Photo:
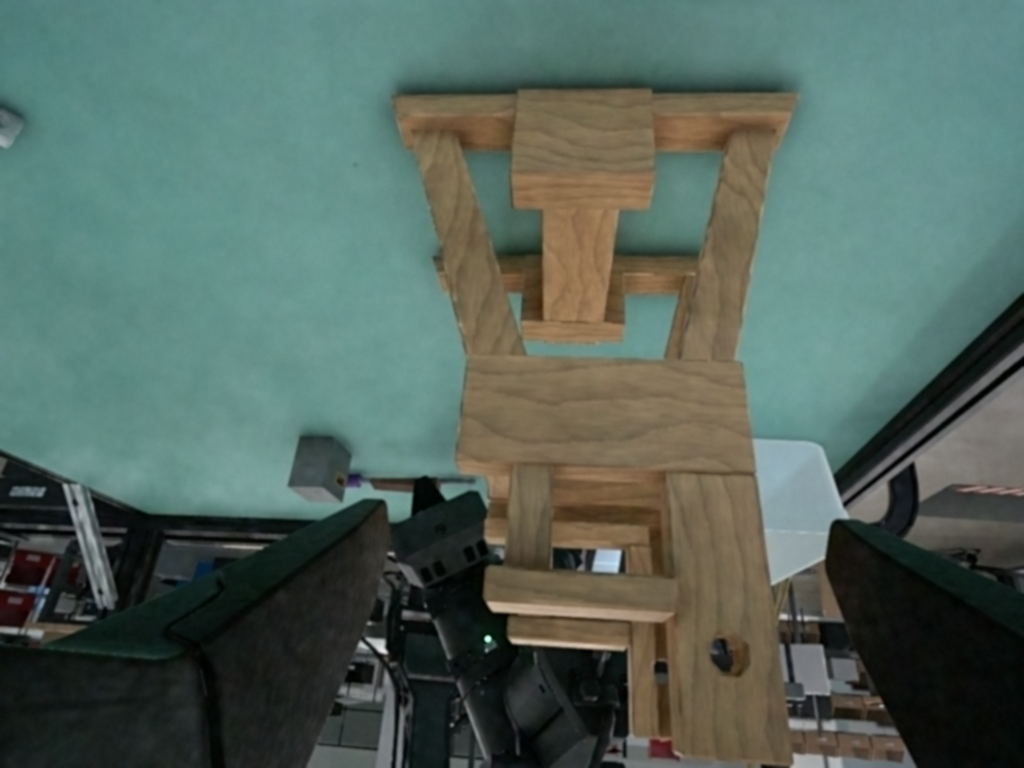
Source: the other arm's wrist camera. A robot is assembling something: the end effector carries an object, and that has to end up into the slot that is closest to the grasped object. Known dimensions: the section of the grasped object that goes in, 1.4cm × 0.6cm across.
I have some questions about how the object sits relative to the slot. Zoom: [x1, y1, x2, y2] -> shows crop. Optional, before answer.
[310, 430, 440, 560]
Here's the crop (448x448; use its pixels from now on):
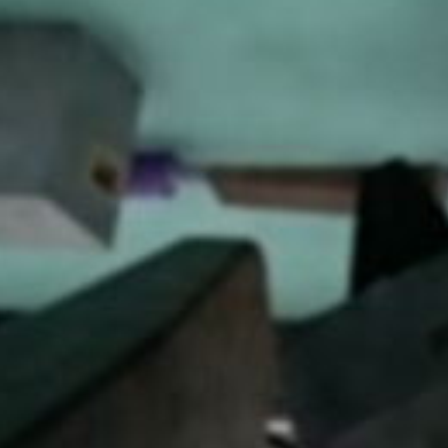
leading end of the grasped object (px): (213, 187)
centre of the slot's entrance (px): (105, 174)
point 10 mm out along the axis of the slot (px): (146, 175)
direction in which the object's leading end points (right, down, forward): [-0.99, -0.01, 0.12]
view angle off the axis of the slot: 67°
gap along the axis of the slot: 27.3 mm
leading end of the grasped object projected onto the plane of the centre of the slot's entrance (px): (99, 183)
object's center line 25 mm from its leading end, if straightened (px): (318, 190)

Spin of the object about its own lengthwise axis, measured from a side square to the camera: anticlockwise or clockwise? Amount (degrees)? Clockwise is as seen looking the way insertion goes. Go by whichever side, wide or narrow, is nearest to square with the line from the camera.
26° clockwise

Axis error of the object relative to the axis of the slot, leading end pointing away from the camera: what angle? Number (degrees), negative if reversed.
-1

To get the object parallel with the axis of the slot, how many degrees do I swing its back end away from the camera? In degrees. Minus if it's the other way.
-1

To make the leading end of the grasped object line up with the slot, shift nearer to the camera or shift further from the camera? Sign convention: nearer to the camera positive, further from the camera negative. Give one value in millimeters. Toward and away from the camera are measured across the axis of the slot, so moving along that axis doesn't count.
-2.7
